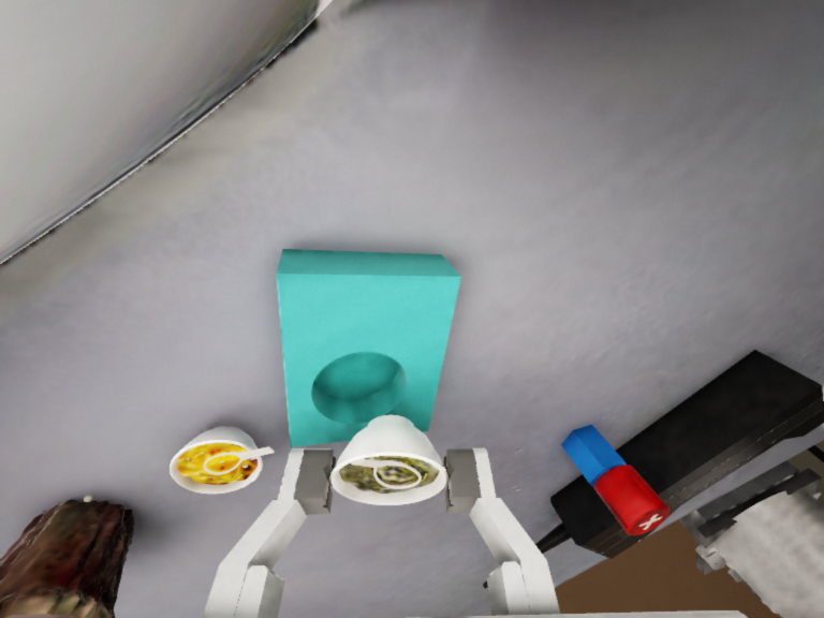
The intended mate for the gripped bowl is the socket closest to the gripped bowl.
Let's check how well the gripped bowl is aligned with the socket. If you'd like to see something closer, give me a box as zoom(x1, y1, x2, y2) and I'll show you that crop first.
zoom(270, 280, 510, 520)
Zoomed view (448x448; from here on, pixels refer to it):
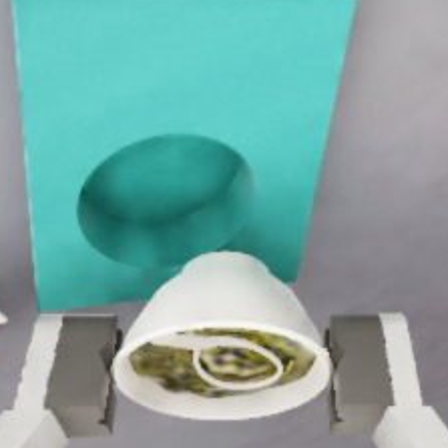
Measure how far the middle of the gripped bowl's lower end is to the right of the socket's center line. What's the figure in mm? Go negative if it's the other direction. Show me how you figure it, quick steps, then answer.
Leading end at (225, 276), socket at (169, 205)
Gap along the axis ≈ 18.0 mm
Pushed straight in, it lands at (212, 218)
Its miss has a component of 39.2 px to the right
Scale that way ≈ 4.19 px/mm
Offset = 39.2 / 4.19 = 9.4 mm
Answer: 9.4
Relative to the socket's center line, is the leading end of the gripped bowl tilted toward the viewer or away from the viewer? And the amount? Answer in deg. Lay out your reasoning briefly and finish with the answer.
If it were straight, the gripped bowl would be seen about 51° from end-on
It's seen about 59° from end-on
Its back end leans 59 - 51 = 8° away from the viewer, so its leading end points toward the viewer
Answer: toward, 8°
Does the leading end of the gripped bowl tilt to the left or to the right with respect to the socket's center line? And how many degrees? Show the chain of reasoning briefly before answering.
Leading end at (225, 276)
20 mm back along its center line: (223, 368)
If it were straight, that would be at (244, 357)
The difference has a component of 23.2 px to the left
At about 5.17 px/mm, that's 23.2 / 5.17 = 4.5 mm
Its back end leans asin(4.5 / 20) = 13° that way, so its leading end points to the right
Answer: right, 13°
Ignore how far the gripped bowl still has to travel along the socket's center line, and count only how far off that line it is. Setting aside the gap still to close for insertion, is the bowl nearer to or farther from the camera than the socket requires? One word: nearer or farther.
farther
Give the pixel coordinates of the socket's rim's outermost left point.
(79, 226)
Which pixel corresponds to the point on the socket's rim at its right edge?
(256, 185)
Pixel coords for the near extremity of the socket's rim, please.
(154, 136)
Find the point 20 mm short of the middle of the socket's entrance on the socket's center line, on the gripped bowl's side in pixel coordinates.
(180, 271)
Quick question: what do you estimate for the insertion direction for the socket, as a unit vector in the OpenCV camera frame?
[-0.24, -0.49, 0.84]
